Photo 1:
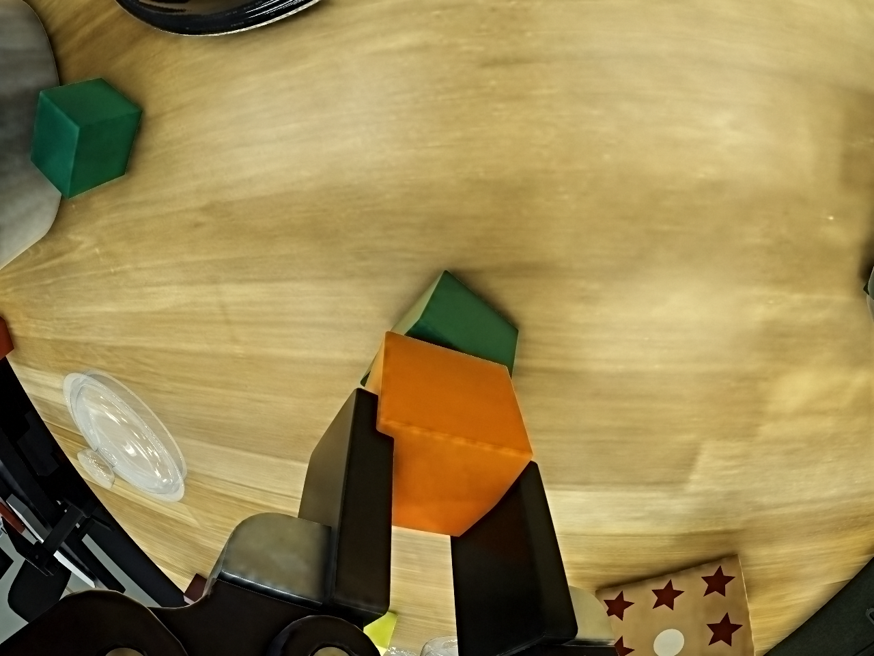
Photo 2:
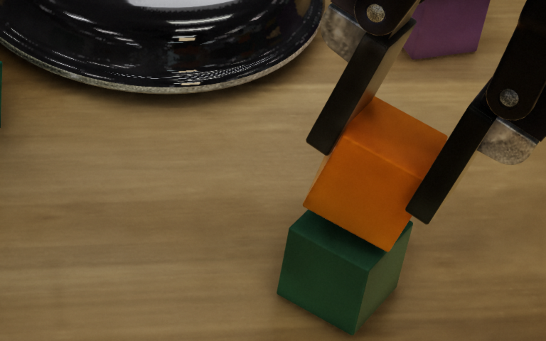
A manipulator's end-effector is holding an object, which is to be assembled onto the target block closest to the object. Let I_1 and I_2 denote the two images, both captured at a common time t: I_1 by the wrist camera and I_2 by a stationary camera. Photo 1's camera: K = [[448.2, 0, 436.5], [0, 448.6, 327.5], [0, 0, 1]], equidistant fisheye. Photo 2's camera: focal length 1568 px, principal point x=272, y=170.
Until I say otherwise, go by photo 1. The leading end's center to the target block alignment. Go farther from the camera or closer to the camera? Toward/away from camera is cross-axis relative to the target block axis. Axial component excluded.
farther

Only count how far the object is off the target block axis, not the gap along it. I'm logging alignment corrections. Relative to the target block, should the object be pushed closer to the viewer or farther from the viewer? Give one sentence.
It should be pushed farther from the viewer.

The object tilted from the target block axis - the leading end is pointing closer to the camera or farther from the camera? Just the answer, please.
farther

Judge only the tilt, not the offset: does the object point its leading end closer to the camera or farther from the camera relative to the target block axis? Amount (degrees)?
farther, 5.7°

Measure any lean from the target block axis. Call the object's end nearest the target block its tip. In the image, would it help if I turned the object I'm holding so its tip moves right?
Yes

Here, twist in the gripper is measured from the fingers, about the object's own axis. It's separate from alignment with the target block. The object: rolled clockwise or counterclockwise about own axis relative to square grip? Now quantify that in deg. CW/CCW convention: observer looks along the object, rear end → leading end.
counterclockwise, 11.2°

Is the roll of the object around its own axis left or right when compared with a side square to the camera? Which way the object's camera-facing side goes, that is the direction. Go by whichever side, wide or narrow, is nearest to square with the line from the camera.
right

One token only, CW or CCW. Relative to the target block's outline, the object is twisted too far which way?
CCW
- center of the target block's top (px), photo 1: x=431, y=388
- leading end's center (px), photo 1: x=426, y=395
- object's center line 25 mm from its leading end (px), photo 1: x=431, y=488
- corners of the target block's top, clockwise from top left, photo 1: x=419, y=318, x=511, y=391, x=440, y=444, x=357, y=384
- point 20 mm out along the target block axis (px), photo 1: x=406, y=452
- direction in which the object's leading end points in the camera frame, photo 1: [-0.06, -0.52, 0.85]
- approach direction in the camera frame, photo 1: [0.23, -0.52, 0.82]
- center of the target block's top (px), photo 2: x=351, y=224
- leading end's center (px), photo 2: x=354, y=204
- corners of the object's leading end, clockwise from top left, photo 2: x=323, y=158, x=405, y=203, x=388, y=253, x=301, y=206
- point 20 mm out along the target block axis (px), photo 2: x=364, y=168
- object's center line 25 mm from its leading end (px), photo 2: x=396, y=136
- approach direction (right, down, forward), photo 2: [-0.14, 0.76, 0.64]
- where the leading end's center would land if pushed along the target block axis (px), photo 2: x=351, y=219
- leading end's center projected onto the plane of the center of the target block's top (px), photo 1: x=431, y=380

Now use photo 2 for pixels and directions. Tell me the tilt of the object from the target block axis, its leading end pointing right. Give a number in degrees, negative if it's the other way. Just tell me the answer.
-15.5

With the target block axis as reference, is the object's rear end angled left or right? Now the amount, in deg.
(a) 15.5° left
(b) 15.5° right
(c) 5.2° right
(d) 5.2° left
b
